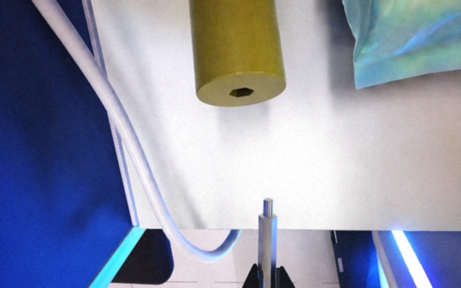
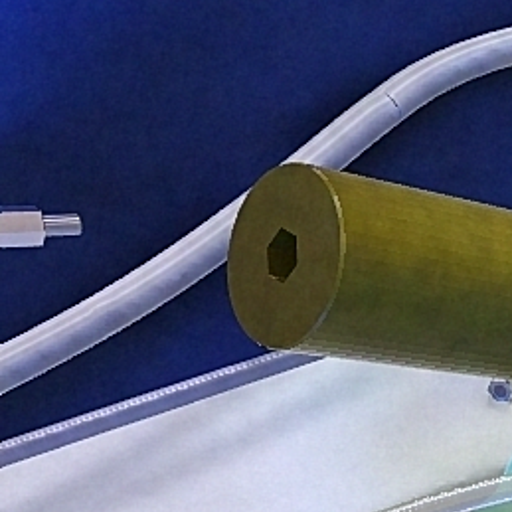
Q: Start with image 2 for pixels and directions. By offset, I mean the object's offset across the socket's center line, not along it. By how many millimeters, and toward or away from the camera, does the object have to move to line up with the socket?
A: 5 mm away from the camera.

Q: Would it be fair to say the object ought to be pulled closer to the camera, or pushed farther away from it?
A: pushed

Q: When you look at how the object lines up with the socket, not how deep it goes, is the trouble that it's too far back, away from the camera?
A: No

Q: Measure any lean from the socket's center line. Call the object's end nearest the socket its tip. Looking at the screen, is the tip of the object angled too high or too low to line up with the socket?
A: Too high

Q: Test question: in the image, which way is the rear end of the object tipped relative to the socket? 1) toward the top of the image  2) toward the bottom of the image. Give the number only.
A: 2

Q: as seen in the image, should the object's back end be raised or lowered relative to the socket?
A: it should be raised.

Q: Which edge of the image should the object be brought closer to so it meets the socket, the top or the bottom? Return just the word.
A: top

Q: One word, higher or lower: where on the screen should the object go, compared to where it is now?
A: higher

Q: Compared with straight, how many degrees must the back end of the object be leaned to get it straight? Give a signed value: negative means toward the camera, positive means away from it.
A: -12°

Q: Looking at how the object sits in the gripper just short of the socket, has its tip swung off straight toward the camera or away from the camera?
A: Its tip has swung 12° toward the camera.
